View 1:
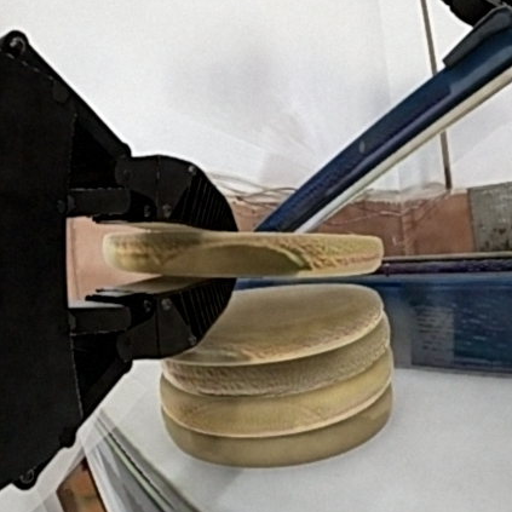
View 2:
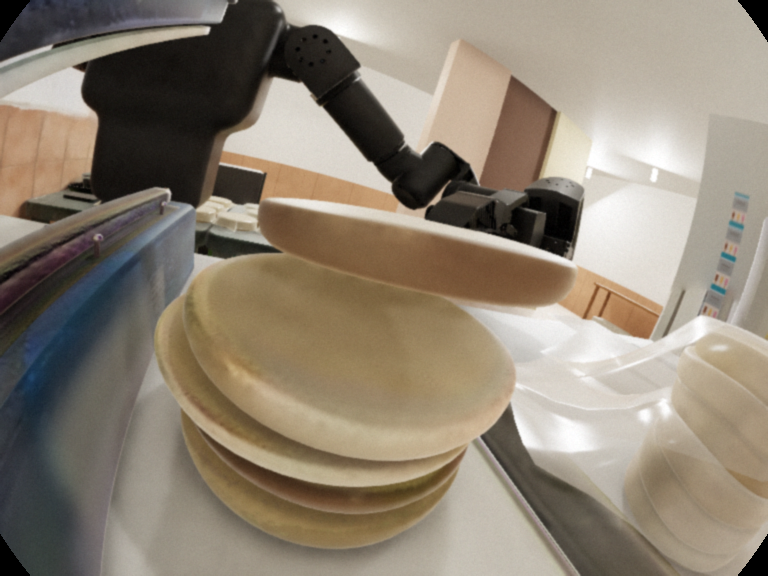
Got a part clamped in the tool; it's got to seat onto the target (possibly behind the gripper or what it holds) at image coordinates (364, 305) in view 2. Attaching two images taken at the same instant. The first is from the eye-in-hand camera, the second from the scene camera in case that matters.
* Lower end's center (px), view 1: (239, 266)
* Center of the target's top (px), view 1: (257, 302)
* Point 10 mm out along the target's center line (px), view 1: (255, 286)
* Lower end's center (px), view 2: (408, 253)
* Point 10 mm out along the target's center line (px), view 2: (371, 284)
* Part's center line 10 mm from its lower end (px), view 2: (412, 233)
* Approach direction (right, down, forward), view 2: [-0.30, 0.91, 0.28]
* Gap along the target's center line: 25 mm
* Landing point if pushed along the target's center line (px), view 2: (393, 298)
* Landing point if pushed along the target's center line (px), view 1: (245, 311)

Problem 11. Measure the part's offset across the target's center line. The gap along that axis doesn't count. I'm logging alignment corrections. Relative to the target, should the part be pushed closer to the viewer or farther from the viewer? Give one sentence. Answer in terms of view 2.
It should be pushed closer to the viewer.

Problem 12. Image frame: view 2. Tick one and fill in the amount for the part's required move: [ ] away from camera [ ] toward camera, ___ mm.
Toward camera, 23 mm

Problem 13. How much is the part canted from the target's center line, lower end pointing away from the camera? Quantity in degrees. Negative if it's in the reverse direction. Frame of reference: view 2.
-1

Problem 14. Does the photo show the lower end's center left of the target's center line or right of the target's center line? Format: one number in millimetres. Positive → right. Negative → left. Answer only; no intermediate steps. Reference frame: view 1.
-8
